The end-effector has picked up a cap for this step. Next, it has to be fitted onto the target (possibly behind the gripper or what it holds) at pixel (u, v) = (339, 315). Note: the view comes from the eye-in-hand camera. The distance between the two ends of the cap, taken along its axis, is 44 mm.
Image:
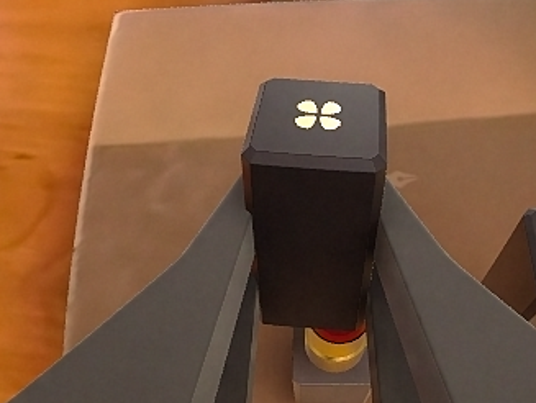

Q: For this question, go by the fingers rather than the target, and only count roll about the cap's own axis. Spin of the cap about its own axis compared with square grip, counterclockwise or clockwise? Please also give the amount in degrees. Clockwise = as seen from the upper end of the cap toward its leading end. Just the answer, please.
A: Clockwise, 5 degrees
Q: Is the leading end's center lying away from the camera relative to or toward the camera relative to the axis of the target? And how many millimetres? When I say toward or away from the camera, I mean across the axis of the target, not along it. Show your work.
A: Leading end at (313, 285), target at (339, 315)
Gap along the axis ≈ 8.5 mm
Pushed straight on, it lands at (313, 299)
Its miss has a component of 13.7 px away from the camera
Scale that way ≈ 4.32 px/mm
Offset = 13.7 / 4.32 = 3.2 mm
So: Away, 3.2 mm
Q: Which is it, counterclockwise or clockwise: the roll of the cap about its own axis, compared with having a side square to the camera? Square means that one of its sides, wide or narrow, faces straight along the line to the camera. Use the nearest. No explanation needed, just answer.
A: Clockwise
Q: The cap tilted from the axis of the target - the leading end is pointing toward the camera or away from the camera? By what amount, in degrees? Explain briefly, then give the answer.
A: Leading end at (313, 285)
30 mm back along its center line: (316, 180)
If it were straight, that would be at (314, 215)
The difference has a component of 37.3 px away from the camera
At about 5.33 px/mm, that's 37.3 / 5.33 = 7.0 mm
Its upper end leans asin(7.0 / 30) = 13° that way, so its leading end points toward the camera
So: Toward, 13 degrees
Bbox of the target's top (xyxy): [307, 286, 370, 344]
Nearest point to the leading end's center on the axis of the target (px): (341, 301)
